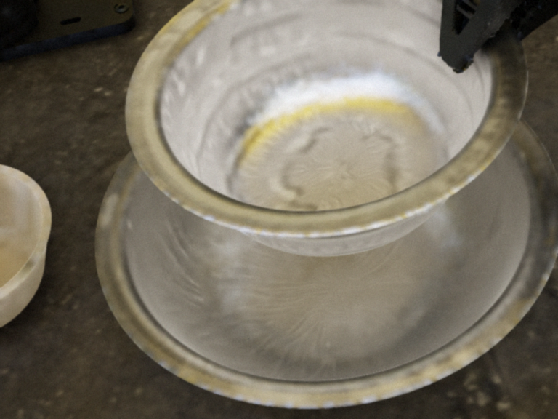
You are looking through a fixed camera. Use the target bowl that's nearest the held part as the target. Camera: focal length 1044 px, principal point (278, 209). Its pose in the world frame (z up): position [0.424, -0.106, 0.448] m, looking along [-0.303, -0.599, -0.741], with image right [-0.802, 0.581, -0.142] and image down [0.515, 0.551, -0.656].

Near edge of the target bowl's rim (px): (347, 381)
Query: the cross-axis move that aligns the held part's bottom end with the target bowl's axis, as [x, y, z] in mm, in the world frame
[14.3, 4.5, 0.0]
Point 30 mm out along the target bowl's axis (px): (314, 161)
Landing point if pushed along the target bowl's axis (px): (338, 184)
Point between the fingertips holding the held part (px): (458, 67)
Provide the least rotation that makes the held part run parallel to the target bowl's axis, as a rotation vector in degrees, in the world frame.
[1, -1, 0]
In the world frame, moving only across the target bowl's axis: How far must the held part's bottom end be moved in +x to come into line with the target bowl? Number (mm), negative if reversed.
14.3
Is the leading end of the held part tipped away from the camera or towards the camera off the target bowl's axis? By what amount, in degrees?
1° away
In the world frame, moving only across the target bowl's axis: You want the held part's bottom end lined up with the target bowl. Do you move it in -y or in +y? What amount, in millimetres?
4.5 mm +y
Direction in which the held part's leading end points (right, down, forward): [0.15, 0.64, 0.76]
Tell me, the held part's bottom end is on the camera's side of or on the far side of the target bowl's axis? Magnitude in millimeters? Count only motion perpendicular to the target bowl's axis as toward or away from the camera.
11.2 mm to the far side
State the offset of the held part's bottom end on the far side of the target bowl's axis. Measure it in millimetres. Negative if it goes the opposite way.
11.2
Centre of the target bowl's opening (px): (321, 204)
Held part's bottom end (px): (337, 172)
